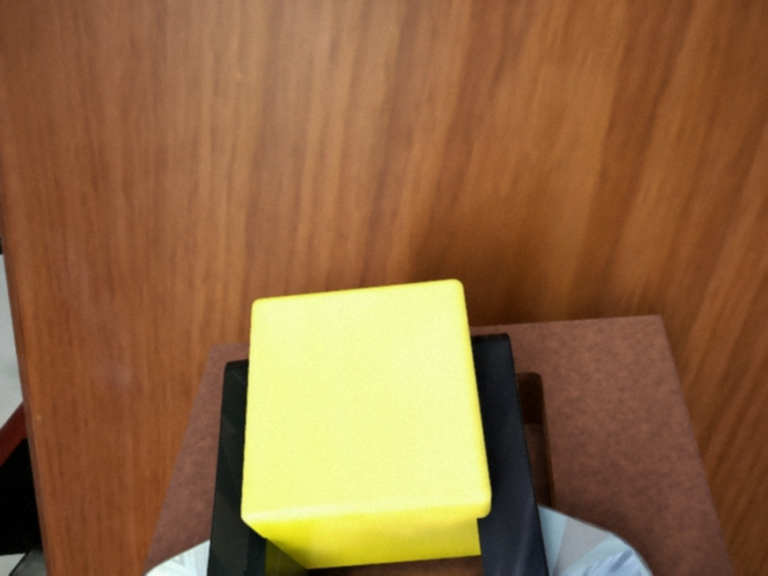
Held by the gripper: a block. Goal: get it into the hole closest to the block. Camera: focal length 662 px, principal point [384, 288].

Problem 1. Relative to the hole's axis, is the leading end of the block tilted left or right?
Left

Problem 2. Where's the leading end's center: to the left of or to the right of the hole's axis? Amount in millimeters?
10 mm left

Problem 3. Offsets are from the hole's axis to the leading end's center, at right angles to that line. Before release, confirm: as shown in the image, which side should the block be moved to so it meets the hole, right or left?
Right

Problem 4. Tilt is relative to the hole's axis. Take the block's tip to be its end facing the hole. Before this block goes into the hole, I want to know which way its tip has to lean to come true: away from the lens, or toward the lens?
Toward the lens

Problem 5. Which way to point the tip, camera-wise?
Toward the camera.

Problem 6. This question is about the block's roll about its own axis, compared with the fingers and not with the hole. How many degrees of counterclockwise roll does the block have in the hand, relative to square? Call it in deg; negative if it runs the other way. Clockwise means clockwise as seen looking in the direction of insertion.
0

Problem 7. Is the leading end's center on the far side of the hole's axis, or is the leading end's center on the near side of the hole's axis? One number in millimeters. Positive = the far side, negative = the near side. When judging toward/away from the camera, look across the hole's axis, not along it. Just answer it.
0

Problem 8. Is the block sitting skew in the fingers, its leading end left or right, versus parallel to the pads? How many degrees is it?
2° left

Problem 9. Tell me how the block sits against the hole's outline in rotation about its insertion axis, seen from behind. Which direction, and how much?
Counterclockwise, 5 degrees

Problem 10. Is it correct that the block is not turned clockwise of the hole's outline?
Yes
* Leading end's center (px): [387, 463]
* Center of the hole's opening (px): [452, 457]
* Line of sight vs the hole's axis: 29°
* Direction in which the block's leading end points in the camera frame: [0.11, 0.54, 0.83]
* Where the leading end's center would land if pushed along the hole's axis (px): [393, 478]
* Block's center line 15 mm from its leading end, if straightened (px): [368, 412]
